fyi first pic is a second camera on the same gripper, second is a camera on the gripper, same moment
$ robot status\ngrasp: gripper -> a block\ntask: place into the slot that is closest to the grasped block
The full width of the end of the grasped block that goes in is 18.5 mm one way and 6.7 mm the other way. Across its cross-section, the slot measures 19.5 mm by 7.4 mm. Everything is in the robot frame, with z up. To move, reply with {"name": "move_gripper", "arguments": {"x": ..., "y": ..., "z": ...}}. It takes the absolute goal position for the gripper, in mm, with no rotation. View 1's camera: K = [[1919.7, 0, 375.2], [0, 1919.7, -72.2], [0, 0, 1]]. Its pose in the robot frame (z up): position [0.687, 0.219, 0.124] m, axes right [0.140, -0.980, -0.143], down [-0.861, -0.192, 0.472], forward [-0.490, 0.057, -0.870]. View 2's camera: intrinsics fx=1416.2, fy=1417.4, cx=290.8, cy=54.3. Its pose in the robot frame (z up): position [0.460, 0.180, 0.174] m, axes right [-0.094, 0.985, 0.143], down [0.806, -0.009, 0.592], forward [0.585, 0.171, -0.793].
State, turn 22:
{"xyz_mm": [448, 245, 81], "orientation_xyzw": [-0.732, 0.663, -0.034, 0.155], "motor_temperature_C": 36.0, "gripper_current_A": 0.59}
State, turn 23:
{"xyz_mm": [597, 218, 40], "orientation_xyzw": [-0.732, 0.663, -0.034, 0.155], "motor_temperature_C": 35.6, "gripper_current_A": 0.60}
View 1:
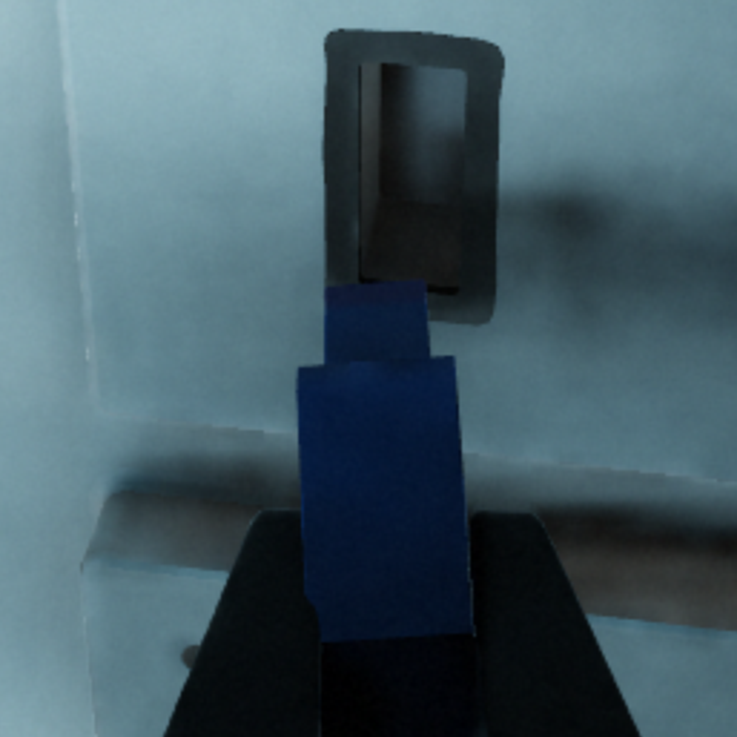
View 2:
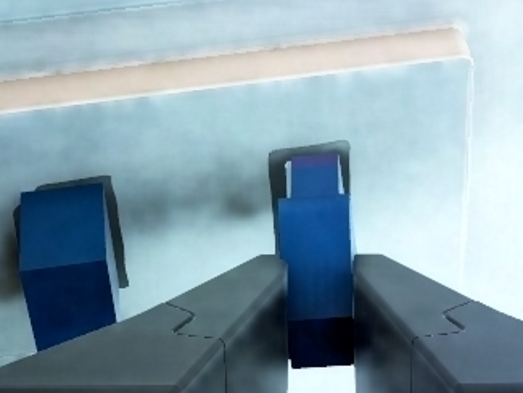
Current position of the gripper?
[597, 218, 40]

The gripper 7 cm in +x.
{"name": "move_gripper", "arguments": {"x": 667, "y": 218, "z": 40}}

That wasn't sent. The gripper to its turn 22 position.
{"name": "move_gripper", "arguments": {"x": 448, "y": 245, "z": 81}}
